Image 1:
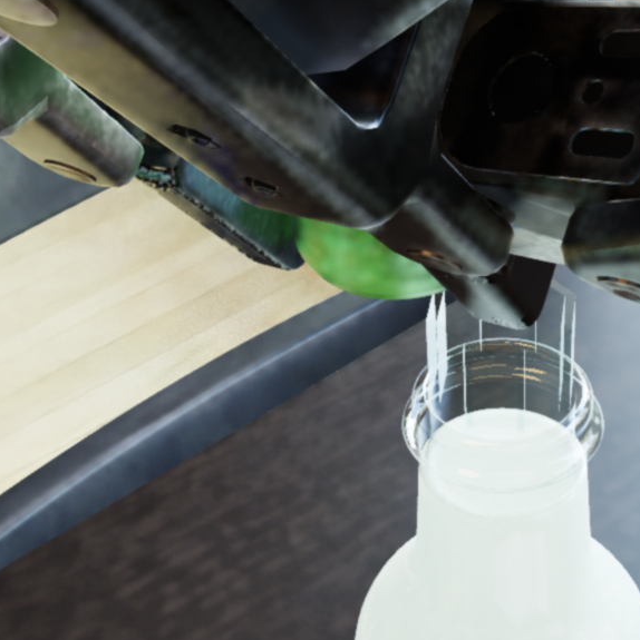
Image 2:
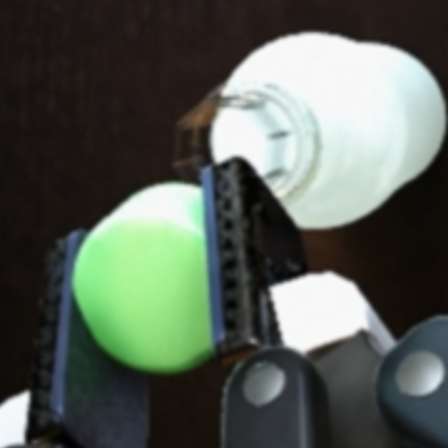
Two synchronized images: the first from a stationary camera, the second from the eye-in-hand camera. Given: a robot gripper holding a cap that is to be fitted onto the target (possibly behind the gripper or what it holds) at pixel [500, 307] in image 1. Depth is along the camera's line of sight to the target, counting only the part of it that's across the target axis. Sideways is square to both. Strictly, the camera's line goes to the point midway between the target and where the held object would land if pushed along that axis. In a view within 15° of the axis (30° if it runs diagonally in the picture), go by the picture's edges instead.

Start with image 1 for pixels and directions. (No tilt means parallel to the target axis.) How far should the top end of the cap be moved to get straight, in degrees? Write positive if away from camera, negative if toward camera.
+9°
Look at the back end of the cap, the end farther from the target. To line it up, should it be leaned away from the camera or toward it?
Away
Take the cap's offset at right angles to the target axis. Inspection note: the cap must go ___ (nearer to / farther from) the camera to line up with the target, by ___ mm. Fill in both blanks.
Farther from, 10.2 mm
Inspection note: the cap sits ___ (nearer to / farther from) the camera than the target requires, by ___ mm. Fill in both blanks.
Nearer to, 10.2 mm
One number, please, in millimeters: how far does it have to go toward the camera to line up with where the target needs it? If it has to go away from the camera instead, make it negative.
-10.2 mm
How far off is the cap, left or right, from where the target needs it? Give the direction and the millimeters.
12.2 mm left
